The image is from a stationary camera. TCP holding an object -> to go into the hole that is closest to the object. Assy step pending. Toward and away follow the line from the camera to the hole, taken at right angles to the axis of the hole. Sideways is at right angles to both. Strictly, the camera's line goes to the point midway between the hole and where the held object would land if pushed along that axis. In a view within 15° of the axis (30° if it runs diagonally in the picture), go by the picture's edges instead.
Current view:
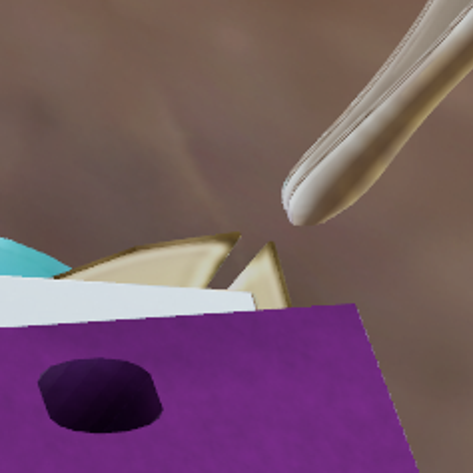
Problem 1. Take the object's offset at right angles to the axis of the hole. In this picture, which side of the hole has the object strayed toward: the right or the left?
It has strayed toward the right.
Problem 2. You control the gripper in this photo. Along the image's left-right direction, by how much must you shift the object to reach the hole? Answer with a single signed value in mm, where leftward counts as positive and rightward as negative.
+2.8 mm
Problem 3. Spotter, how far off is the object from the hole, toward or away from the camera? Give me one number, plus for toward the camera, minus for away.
-2.6 mm
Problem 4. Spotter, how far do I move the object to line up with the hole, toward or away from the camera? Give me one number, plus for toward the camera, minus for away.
+2.6 mm
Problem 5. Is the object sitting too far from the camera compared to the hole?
Yes
